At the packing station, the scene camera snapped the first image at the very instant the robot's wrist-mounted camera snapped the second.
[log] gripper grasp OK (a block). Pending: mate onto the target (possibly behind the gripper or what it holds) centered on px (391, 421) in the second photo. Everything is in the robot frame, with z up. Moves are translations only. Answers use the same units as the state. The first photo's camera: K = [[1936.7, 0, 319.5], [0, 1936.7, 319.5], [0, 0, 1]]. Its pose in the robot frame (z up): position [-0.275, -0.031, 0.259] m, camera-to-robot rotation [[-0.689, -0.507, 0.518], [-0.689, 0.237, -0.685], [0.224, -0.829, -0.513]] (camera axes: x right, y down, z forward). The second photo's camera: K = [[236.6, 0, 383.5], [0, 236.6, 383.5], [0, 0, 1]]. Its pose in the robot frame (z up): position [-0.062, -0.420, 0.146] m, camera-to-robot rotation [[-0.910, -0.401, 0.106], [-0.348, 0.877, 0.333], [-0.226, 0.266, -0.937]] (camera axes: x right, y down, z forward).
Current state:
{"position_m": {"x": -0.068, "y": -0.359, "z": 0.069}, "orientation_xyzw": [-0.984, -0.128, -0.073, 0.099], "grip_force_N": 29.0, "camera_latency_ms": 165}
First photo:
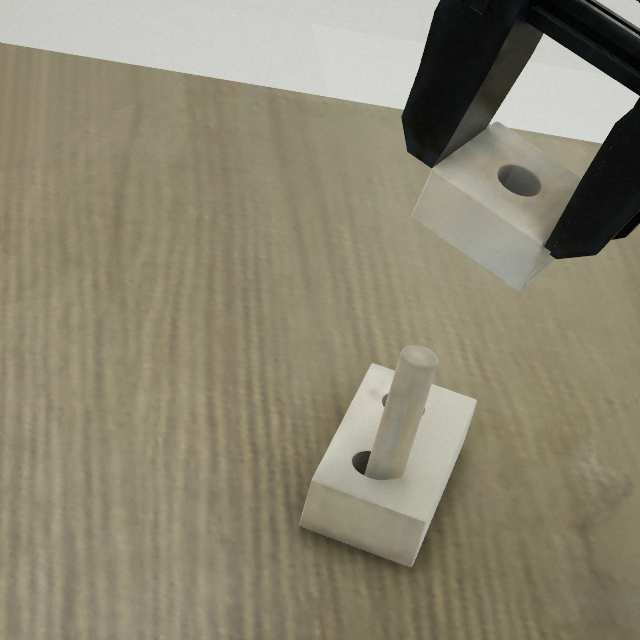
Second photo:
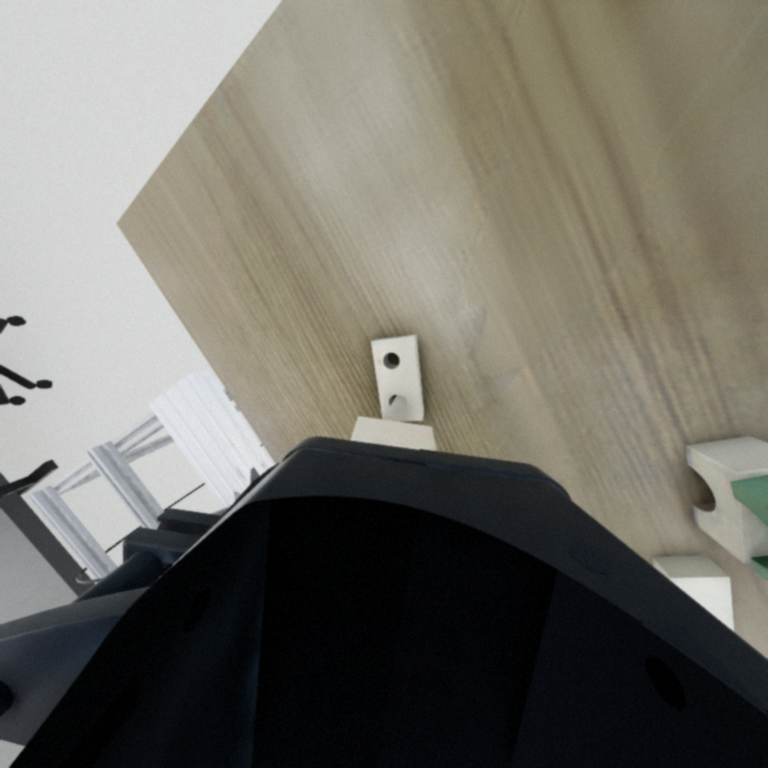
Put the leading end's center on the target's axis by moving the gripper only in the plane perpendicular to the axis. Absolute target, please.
{"x": -0.063, "y": -0.353, "z": 0.069}
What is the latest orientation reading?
[-0.984, -0.128, -0.073, 0.099]
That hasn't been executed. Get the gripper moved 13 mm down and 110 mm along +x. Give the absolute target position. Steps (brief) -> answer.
Now at {"x": -0.068, "y": -0.359, "z": 0.069}
Move by {"x": 0.110, "y": 0.000, "z": -0.013}
x: -0.068 + 0.110 = 0.042
y: -0.359 + 0.000 = -0.359
z: 0.069 - 0.013 = 0.056
Answer: {"x": 0.042, "y": -0.359, "z": 0.056}
